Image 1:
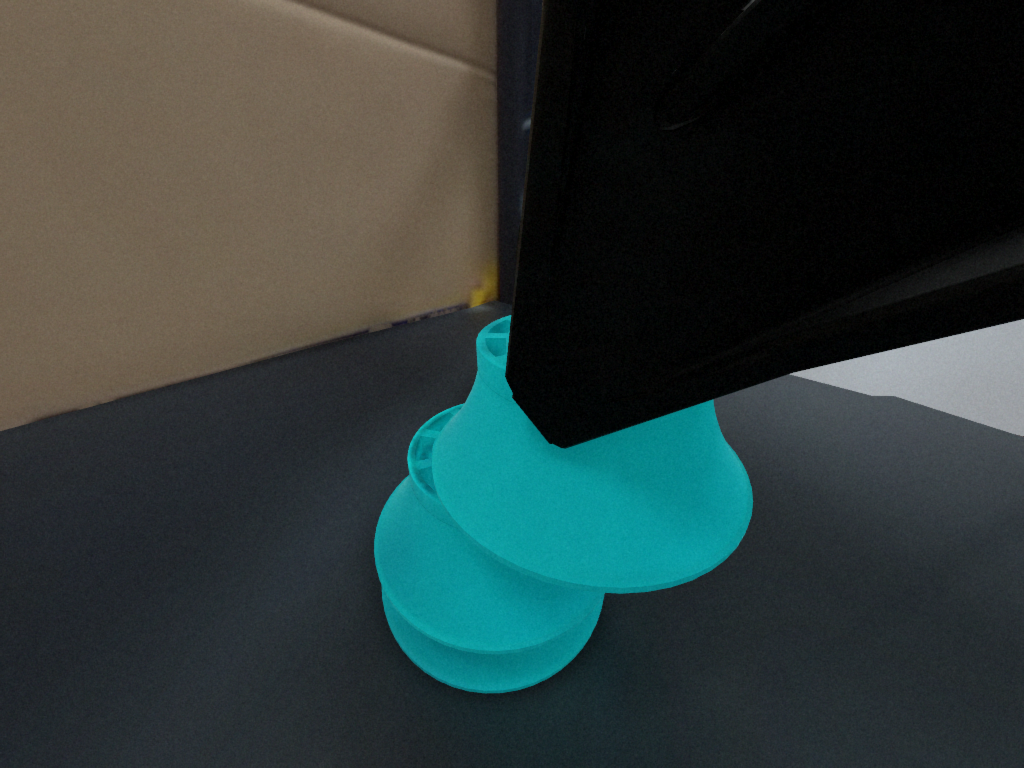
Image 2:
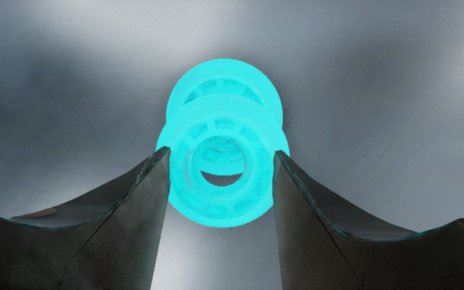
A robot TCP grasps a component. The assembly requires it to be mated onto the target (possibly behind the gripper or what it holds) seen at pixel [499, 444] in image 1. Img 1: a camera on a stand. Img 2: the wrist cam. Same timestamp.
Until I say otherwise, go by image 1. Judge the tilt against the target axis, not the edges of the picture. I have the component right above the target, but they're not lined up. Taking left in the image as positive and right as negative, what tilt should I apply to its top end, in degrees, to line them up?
-3°
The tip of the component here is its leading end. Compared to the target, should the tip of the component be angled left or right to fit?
Left.
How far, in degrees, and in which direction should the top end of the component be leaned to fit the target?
3° to the right
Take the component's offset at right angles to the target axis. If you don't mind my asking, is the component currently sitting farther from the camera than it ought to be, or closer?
closer
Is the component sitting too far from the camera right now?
No
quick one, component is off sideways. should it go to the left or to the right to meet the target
to the left
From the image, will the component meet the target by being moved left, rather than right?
Yes
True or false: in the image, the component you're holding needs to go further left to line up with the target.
True
